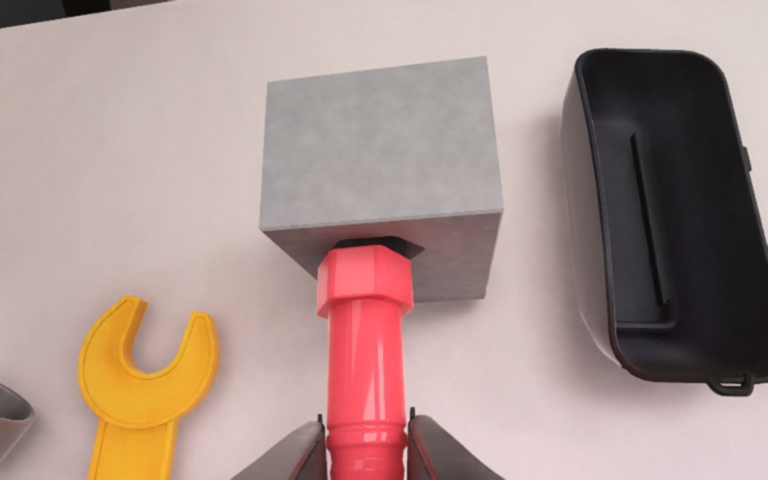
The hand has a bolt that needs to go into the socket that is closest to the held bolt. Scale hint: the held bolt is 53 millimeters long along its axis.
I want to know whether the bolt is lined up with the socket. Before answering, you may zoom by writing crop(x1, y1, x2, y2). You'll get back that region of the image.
crop(200, 90, 590, 480)
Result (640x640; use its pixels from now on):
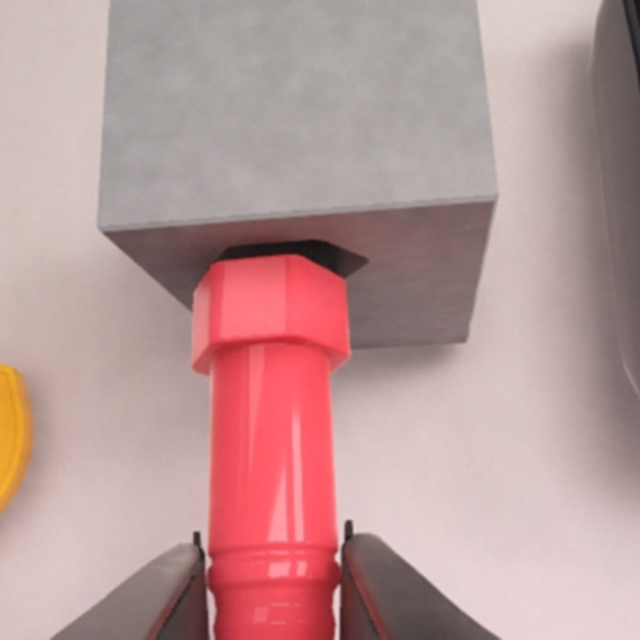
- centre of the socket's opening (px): (287, 266)
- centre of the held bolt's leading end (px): (268, 286)
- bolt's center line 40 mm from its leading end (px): (274, 610)
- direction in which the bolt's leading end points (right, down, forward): [-0.03, -0.89, 0.46]
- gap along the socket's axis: 3.4 mm
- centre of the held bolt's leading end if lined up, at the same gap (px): (287, 289)
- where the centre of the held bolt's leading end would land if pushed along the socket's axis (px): (268, 263)
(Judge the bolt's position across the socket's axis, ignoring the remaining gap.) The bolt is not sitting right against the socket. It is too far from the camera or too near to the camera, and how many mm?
Too near to the camera, by 1.6 mm.
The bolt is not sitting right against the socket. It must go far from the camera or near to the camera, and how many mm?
Far from the camera, by 1.6 mm.
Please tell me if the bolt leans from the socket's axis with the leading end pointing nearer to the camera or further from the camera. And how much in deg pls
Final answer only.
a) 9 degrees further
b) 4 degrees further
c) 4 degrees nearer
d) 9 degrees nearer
a
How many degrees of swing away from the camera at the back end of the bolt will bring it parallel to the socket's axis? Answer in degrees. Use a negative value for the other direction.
9
